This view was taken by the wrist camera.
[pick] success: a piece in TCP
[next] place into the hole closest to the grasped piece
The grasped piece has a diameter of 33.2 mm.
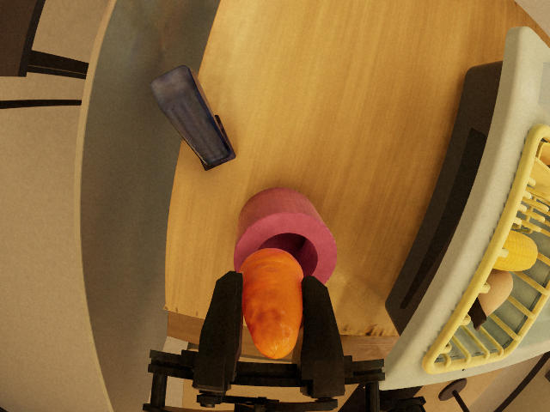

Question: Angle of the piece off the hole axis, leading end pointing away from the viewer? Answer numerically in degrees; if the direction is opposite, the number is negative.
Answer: 4
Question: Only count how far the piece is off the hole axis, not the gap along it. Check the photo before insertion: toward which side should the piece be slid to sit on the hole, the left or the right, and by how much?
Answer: The right, 9.8 mm
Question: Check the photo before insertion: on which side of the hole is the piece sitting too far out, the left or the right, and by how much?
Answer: The left, 9.8 mm
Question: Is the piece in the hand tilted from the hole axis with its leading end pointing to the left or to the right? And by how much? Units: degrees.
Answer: 1° right
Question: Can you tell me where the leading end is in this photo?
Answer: [270, 274]
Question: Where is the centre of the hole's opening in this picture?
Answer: [286, 261]
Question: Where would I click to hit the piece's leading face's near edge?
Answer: [265, 247]
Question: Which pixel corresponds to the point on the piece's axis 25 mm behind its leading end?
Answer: [272, 300]
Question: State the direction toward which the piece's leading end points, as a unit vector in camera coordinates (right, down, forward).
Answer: [-0.05, -0.25, 0.97]
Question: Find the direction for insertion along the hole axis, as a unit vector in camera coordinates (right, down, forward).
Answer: [-0.08, -0.32, 0.94]
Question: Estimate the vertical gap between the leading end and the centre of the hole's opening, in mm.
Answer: 11.1
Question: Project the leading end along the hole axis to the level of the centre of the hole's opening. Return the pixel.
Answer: [269, 263]
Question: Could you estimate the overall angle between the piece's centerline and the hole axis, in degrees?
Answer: 5
